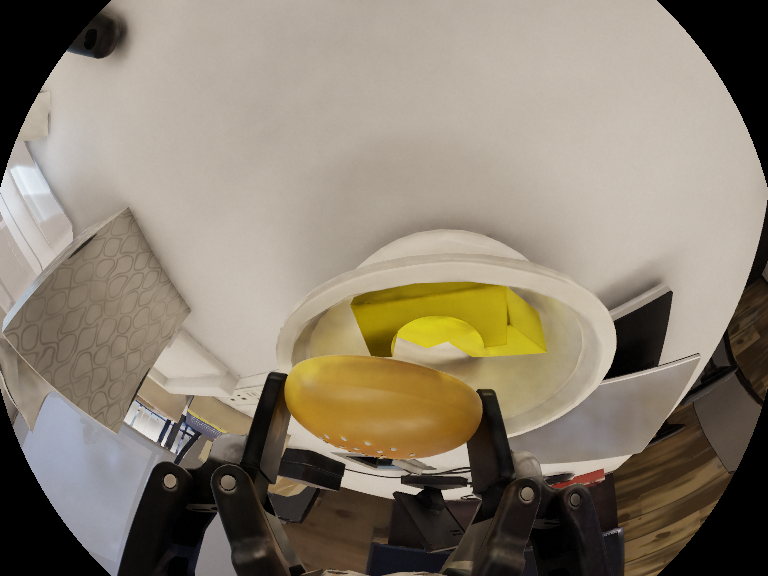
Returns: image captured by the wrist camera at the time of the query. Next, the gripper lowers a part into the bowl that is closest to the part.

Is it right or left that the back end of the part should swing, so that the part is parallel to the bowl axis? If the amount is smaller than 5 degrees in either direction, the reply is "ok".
ok
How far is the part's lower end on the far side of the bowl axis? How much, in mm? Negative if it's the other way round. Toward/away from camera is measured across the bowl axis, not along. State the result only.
-18.3
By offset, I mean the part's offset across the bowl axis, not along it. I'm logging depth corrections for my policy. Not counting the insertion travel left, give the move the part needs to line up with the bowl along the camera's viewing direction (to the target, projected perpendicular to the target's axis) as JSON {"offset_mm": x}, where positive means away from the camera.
{"offset_mm": 18.3}
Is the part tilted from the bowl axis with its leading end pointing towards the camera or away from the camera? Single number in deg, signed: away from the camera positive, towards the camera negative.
-4
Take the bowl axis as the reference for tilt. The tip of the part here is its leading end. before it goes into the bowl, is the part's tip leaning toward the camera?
yes
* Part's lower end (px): (383,400)
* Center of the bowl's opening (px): (445,399)
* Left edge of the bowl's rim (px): (298,385)
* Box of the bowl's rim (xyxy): [292, 282, 598, 441]
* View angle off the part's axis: 71 degrees
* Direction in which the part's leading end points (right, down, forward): [0.16, -0.72, 0.68]
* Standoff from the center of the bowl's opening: 10.7 mm
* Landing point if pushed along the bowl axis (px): (386,377)
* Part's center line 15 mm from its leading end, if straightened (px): (377,437)
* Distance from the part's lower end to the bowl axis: 31.5 mm
